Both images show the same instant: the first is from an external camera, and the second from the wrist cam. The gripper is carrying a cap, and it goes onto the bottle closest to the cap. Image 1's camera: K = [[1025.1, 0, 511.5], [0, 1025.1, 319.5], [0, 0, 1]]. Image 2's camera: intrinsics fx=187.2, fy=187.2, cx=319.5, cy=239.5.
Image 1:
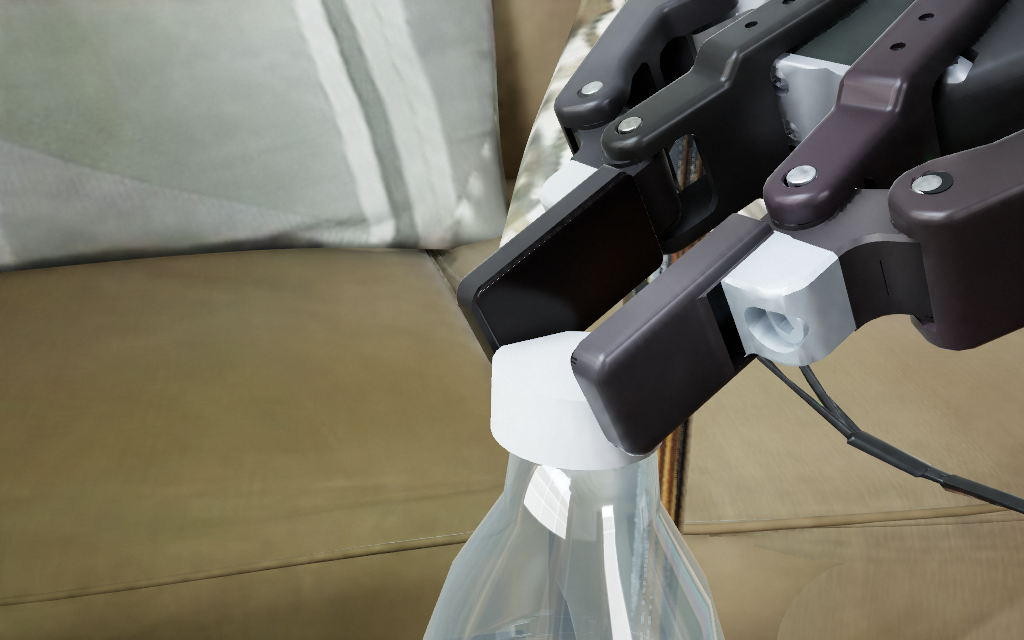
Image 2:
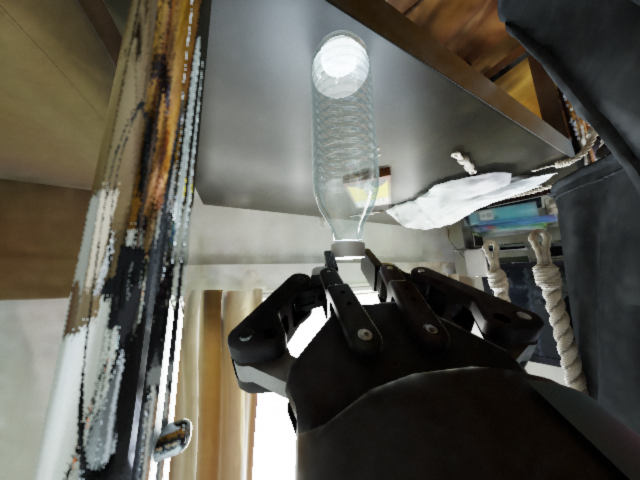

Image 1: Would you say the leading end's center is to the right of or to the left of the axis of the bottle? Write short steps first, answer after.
Leading end at (576, 427), bottle at (584, 440)
Gap along the axis ≈ 2.8 mm
Pushed straight on, it lands at (576, 442)
Its miss has a component of 7.9 px to the left
Scale that way ≈ 5.8 px/mm
Offset = 7.9 / 5.8 = 1.4 mm
=> left
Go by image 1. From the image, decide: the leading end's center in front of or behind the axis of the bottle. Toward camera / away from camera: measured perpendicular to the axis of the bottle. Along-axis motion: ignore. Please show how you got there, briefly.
Image 1: leading end at (576, 427), bottle at (584, 440)
Image 2: leading end at (347, 244), bottle at (347, 240)
Let g be the gap along the axis, d the offset away from image 1's camera, and s the offset to the right in image 1
s ≈ -1.4 mm
In image 1 it looks 2.0 mm out along the axis: 0.89 g + 0.46 d = 2.0
In image 2 it looks -0.3 mm across the axis (right is positive): -0.65 d + 0.76 s = -0.3
Solving: g = 2.9 mm, d = -1.2 mm
=> in front
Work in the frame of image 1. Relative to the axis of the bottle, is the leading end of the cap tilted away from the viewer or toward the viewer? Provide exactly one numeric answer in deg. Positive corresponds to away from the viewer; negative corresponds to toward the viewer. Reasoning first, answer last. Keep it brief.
Leading end at (576, 427)
10 mm back along its center line: (579, 374)
If it were straight, that would be at (579, 374)
The difference has a component of 0.1 px away from the viewer
At about 2.41 px/mm, that's 0.1 / 2.41 = 0.0 mm
Its rear end leans asin(0.0 / 10) = 0° that way
=> 0
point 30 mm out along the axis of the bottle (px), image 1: (591, 275)
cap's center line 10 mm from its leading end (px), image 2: (348, 255)
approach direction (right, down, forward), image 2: [-0.03, -0.99, 0.17]
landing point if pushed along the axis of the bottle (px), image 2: (347, 241)
